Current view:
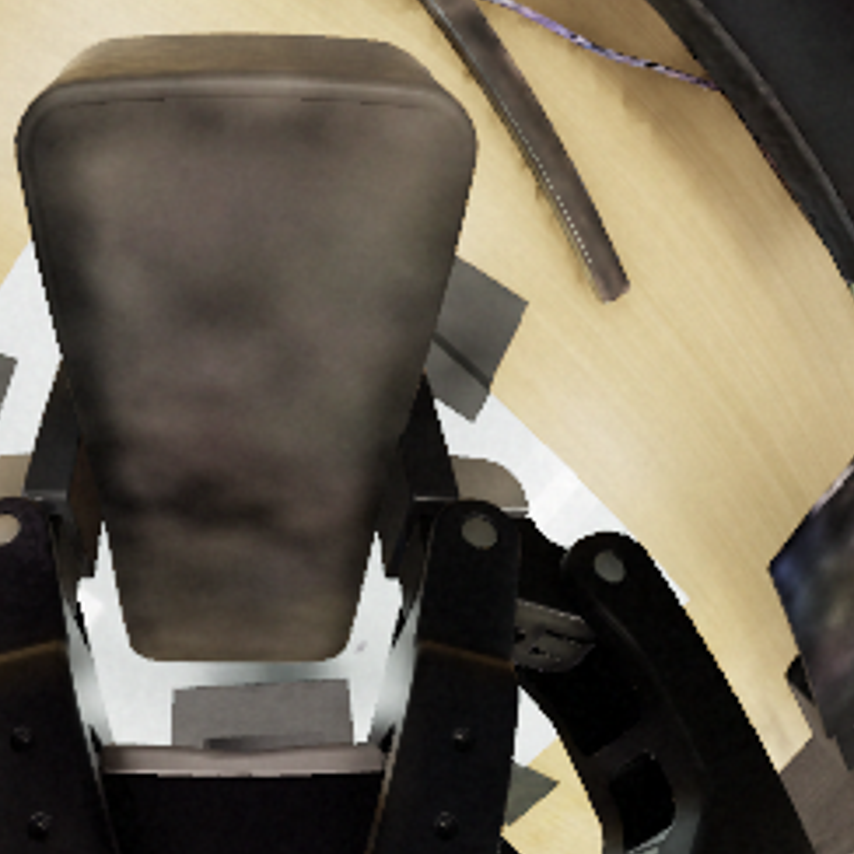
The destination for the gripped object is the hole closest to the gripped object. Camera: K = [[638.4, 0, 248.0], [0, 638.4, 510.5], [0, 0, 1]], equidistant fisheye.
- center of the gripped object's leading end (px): (237, 614)
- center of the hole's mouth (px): (265, 767)
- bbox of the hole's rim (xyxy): [203, 731, 330, 802]
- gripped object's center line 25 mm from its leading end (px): (238, 557)
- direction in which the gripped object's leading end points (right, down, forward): [-0.02, 0.64, 0.77]
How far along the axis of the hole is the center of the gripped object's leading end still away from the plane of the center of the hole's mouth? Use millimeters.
Can't tell exactly from this far: roughly 110 to 139 mm. A closer look would settle it.
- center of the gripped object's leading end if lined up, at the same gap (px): (240, 611)
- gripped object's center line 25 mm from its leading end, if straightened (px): (228, 556)
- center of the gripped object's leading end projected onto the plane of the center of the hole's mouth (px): (264, 769)
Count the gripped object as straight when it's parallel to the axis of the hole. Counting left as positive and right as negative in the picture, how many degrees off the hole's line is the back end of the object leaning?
-5°
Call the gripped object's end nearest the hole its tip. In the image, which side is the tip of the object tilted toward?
Left
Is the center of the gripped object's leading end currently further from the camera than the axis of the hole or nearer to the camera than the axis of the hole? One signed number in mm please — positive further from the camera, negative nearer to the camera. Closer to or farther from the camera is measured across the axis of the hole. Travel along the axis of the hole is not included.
-0.8
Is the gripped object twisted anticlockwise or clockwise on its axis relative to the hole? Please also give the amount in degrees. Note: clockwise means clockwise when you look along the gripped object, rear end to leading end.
1° clockwise
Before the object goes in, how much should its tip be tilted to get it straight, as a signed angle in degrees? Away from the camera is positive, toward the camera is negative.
-2°
